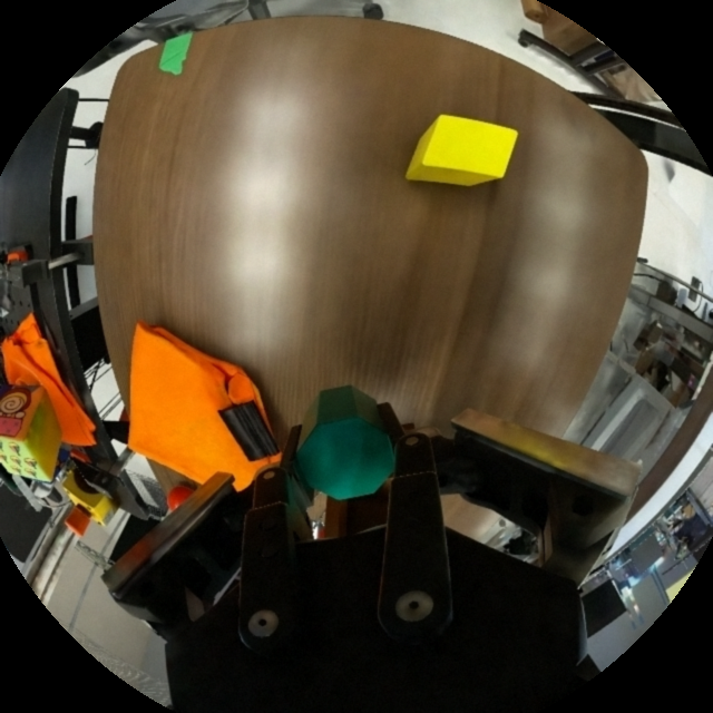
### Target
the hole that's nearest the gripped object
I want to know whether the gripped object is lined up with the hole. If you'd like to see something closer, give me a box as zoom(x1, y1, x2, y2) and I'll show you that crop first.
zoom(240, 370, 460, 590)
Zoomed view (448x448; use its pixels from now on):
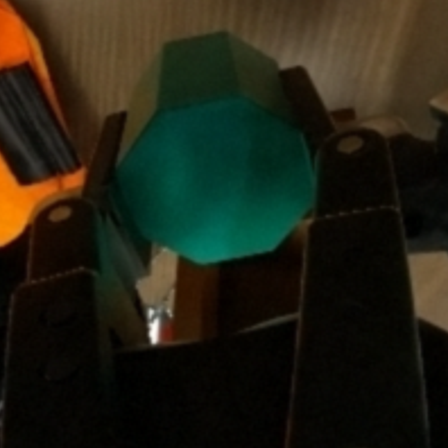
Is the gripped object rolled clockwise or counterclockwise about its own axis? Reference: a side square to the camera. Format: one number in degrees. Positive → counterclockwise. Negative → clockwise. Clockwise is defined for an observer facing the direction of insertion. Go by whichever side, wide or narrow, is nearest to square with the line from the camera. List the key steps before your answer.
Across its leading end, its midline runs from (192, 212) to (268, 197)
Square to the camera, that would run from (192, 214) to (268, 196)
So it's rolled about 4° clockwise
So: -4
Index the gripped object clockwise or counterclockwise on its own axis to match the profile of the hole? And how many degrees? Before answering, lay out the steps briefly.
Across its leading end, its midline runs from (192, 212) to (268, 197)
Matched to the hole, that would run from (192, 209) to (268, 200)
So it's rolled about 8° counterclockwise
So: clockwise, 8 deg
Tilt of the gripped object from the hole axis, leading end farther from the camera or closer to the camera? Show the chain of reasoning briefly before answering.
If it were straight, the gripped object would be seen about 40° from end-on
It's seen about 54° from end-on
Its rear end leans 54 - 40 = 14° farther from the camera, so its leading end points closer to the camera
So: closer
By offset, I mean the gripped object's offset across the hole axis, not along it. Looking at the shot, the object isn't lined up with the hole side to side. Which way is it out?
Left
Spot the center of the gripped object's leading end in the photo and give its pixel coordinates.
(230, 205)
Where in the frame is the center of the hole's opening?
(273, 282)
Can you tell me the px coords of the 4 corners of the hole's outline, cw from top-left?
(205, 230), (337, 215), (356, 339), (199, 354)
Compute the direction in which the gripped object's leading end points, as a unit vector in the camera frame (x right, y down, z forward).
[0.19, 0.96, 0.22]
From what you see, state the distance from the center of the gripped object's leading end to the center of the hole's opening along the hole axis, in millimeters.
39.4 mm
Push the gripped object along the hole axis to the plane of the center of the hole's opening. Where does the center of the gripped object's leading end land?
(254, 287)
